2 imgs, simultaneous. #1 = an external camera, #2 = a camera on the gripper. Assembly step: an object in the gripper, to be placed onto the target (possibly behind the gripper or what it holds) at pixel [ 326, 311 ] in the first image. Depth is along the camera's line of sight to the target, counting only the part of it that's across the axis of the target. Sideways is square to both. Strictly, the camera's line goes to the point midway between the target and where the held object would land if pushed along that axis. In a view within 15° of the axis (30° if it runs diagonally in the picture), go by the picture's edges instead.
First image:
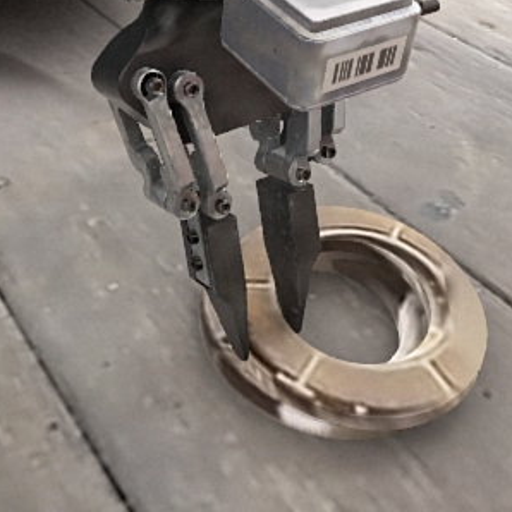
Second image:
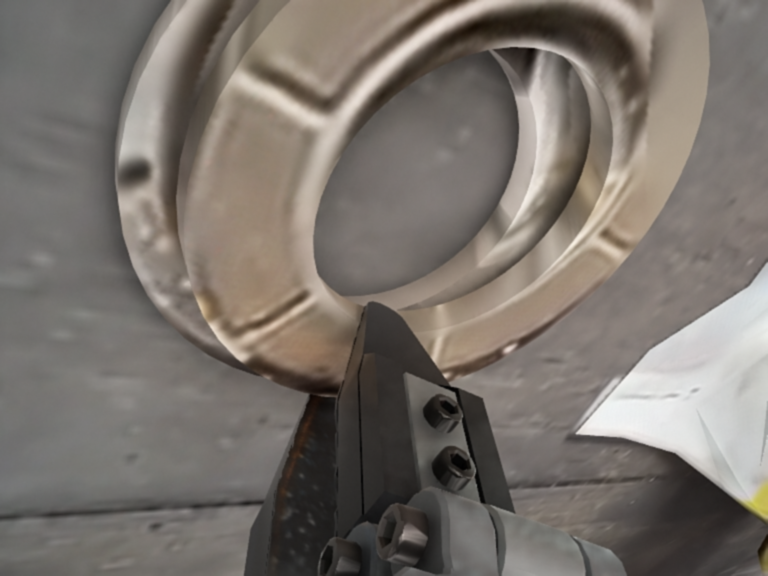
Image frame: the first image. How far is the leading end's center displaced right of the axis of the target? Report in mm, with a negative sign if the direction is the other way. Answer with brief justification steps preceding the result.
Leading end at (349, 308), target at (326, 311)
Gap along the axis ≈ 5.5 mm
Pushed straight on, it lands at (347, 318)
Its miss has a component of 22.1 px right
Scale that way ≈ 2.54 px/mm
Offset = 22.1 / 2.54 = 8.7 mm
Answer: +8.7
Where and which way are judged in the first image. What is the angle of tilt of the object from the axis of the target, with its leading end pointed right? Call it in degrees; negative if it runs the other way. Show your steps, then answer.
Leading end at (349, 308)
10 mm back along its center line: (353, 291)
If it were straight, that would be at (353, 290)
The difference has a component of 0.2 px left
At about 2.62 px/mm, that's 0.2 / 2.62 = 0.1 mm
Its tail end leans asin(0.1 / 10) = 1° that way, so its leading end points right
Answer: +1
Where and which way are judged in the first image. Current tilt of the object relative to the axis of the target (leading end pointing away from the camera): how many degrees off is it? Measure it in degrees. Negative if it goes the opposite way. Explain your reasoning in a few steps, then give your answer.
If it were straight, the object would be seen about 46° from end-on
It's seen about 42° from end-on
Its tail end leans 46 - 42 = 4° towards the camera, so its leading end points away from the camera
Answer: +4
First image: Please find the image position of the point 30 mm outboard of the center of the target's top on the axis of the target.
(338, 255)
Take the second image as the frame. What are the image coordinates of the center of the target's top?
(401, 193)
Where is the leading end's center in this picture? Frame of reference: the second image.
(454, 192)
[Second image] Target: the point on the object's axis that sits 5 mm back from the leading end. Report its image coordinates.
(466, 207)
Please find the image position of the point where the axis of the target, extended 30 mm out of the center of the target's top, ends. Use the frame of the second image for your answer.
(476, 283)
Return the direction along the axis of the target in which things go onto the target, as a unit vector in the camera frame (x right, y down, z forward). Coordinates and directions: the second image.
[-0.38, -0.60, 0.71]
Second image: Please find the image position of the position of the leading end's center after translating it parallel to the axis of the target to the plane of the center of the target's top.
(441, 179)
